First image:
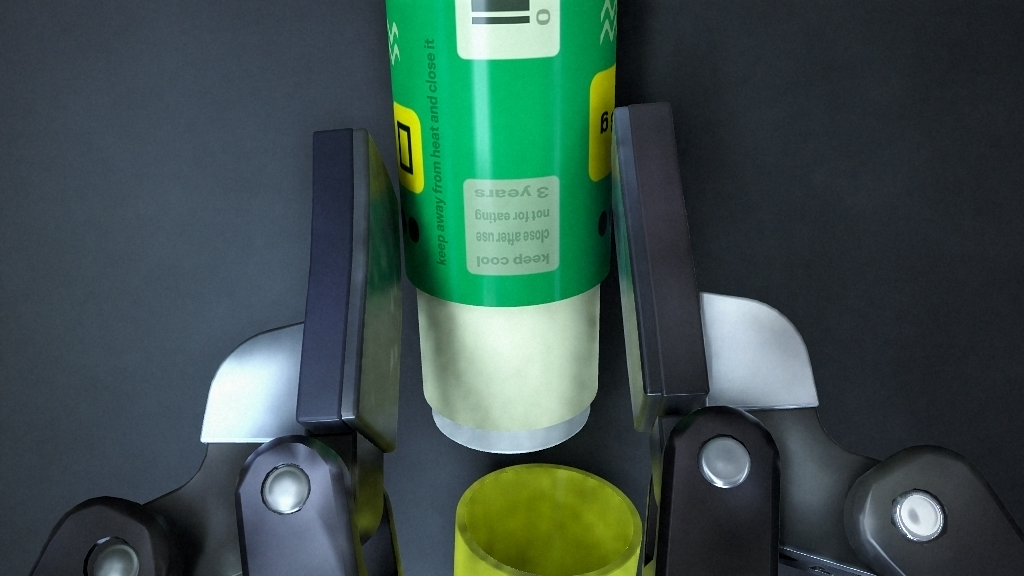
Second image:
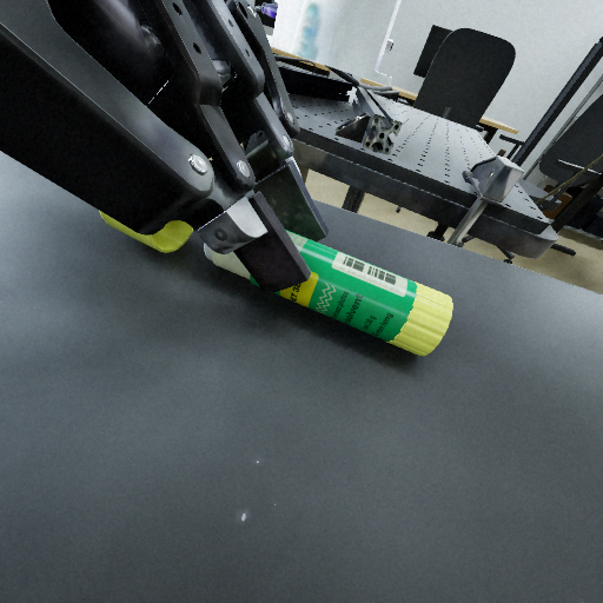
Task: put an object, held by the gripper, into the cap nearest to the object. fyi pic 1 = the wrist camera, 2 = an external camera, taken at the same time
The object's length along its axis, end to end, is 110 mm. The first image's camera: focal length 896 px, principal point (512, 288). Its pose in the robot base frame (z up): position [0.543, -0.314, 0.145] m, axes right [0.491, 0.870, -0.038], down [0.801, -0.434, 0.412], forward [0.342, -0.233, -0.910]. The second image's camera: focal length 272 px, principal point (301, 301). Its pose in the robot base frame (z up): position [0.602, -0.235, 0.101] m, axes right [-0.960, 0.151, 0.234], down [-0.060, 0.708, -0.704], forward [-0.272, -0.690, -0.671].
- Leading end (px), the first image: (511, 410)
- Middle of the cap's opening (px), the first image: (549, 517)
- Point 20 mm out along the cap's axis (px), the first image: (558, 413)
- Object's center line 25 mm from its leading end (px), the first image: (507, 264)
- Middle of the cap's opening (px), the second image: (175, 223)
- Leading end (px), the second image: (218, 236)
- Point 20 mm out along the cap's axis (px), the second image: (210, 240)
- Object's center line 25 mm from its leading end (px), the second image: (264, 255)
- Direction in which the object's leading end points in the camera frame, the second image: [-0.92, -0.39, 0.08]
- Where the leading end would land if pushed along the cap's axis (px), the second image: (186, 220)
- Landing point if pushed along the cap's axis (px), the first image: (504, 508)
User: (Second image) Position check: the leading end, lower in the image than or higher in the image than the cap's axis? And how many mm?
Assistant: 3 mm higher
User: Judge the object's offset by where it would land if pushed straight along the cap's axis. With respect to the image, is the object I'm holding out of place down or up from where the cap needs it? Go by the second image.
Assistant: up
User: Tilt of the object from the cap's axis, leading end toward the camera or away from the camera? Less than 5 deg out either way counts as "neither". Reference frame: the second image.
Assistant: neither
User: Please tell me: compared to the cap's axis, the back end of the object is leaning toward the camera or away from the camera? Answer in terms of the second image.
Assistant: Away
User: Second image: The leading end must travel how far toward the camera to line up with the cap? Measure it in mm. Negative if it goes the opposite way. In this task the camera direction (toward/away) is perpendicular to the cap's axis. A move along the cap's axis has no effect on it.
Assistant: 7
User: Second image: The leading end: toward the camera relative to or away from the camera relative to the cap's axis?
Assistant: Away
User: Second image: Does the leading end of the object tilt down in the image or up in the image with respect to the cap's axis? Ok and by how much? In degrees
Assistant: 3 deg down
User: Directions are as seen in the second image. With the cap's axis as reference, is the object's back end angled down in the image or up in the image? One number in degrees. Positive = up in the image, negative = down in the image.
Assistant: 3
